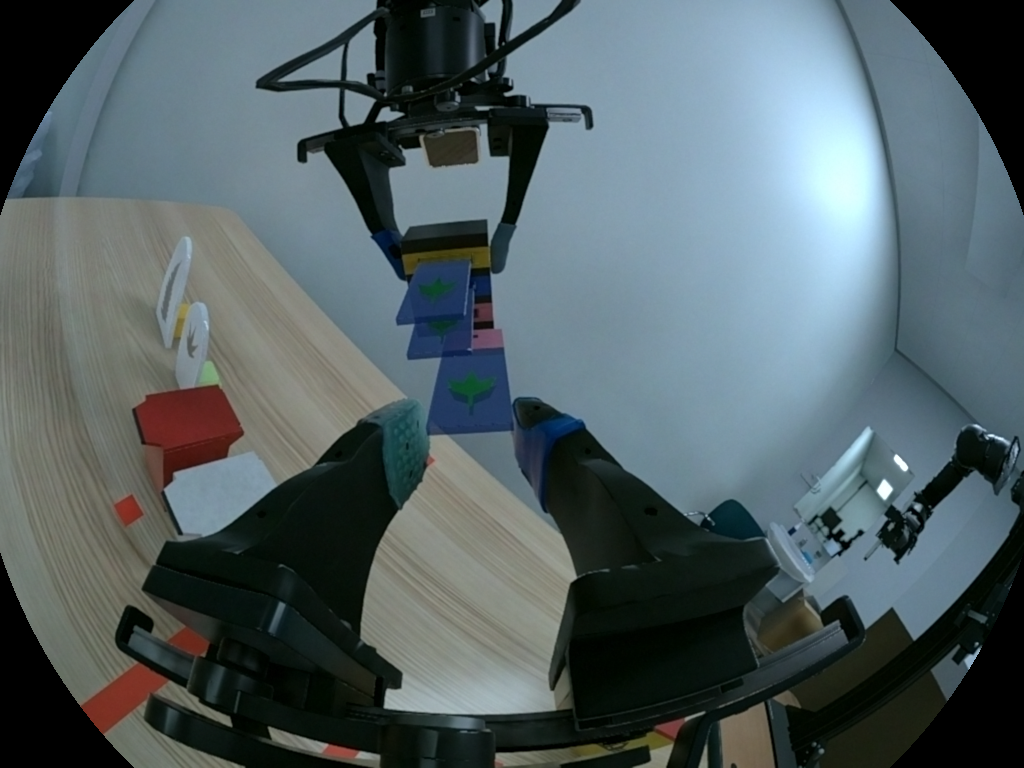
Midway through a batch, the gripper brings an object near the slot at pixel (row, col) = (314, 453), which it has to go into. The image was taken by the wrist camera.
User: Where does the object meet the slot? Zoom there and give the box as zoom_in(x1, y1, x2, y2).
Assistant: zoom_in(270, 220, 590, 540)
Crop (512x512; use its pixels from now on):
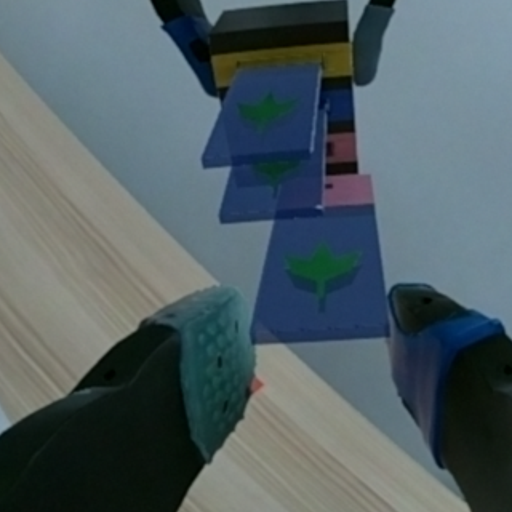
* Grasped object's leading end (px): [327, 181]
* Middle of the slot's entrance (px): [293, 151]
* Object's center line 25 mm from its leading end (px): [325, 217]
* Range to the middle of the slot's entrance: 20.4 cm
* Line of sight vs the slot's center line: 30 degrees
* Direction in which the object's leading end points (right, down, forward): [-0.07, -0.49, 0.87]
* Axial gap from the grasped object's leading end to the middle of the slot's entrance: 30 mm
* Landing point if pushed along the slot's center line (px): [329, 134]
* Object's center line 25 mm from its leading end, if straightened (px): [325, 233]

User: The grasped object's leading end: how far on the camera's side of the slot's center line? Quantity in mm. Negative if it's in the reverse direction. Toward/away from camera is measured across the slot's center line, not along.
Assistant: 8

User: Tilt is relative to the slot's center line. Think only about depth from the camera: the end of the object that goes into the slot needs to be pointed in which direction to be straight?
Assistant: Toward the camera

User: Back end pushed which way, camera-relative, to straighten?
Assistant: Away from the camera.

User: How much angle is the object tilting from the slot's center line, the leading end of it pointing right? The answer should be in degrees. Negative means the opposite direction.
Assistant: 1

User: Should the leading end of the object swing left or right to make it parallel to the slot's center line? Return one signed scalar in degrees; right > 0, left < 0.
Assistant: -1
